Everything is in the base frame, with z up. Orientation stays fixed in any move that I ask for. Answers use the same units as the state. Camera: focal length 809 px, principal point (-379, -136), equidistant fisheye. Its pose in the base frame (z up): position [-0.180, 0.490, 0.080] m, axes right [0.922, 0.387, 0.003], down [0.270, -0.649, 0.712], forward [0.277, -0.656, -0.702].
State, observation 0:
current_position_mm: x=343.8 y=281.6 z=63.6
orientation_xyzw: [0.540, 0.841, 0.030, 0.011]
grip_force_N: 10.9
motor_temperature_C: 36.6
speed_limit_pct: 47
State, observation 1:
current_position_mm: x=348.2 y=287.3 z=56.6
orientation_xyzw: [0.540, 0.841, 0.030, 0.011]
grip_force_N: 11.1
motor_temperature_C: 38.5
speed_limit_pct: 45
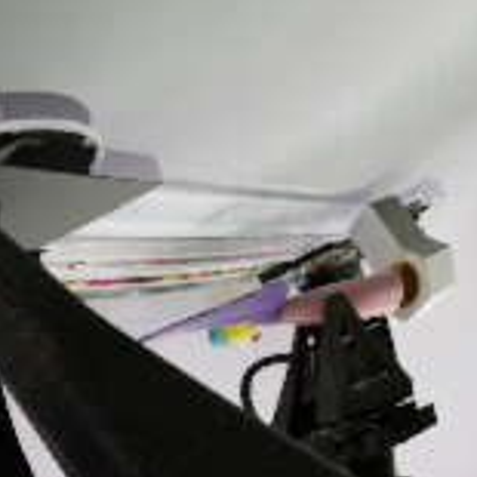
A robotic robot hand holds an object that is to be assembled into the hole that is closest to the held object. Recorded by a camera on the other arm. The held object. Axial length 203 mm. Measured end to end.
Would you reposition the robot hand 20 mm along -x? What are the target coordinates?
x=328.2 y=287.3 z=56.6
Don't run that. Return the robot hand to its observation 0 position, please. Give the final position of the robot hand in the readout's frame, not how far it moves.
x=343.8 y=281.6 z=63.6
